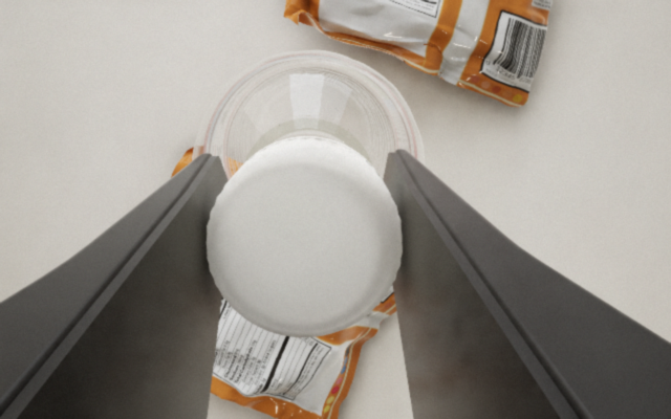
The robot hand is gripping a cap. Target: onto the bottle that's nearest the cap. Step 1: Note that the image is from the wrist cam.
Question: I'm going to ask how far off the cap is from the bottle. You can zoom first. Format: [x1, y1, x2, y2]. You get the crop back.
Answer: [100, 40, 450, 390]
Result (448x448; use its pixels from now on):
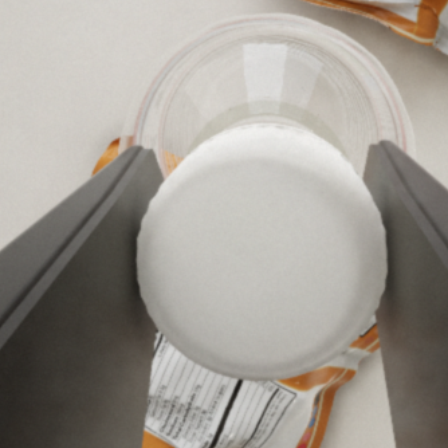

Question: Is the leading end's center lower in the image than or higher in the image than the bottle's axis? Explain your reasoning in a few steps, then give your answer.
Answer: Leading end at [265, 233], bottle at [267, 188]
Gap along the axis ≈ 26.7 mm
Pushed straight on, it lands at [267, 198]
Its miss has a component of 9.7 px toward the bottom of the picture
Scale that way ≈ 5.78 px/mm
Offset = 9.7 / 5.78 = 1.7 mm
Final answer: lower
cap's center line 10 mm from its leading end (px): [264, 255]
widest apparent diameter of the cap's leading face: 218 px
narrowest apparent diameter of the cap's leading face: 210 px
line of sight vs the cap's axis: 15°
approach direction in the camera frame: [-0.04, -0.20, 0.98]
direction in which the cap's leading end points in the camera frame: [-0.04, -0.23, 0.97]
